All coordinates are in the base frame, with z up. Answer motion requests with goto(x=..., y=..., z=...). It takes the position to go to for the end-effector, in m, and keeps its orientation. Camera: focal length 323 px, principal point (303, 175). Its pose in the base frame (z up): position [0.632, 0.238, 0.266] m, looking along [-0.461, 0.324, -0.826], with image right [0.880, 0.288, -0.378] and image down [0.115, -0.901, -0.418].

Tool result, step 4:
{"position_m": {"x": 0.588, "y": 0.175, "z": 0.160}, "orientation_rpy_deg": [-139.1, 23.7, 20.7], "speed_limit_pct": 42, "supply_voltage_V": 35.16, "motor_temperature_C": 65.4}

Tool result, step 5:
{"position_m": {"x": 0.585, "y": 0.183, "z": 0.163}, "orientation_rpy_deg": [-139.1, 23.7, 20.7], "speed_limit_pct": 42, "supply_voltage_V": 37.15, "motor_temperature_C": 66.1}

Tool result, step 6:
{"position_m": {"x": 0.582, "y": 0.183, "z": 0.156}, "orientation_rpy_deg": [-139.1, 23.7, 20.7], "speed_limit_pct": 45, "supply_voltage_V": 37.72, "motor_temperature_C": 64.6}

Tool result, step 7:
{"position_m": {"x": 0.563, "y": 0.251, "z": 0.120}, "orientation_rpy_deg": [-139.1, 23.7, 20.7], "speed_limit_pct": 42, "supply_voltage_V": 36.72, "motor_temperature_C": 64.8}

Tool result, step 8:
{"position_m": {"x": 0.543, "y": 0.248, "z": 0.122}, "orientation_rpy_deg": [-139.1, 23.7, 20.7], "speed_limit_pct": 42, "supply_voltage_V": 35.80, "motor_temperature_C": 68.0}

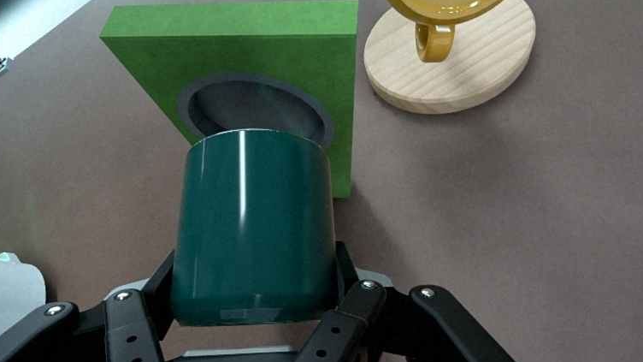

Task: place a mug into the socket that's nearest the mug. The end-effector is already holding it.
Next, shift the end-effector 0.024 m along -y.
goto(x=0.543, y=0.224, z=0.122)
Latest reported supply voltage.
35.80 V
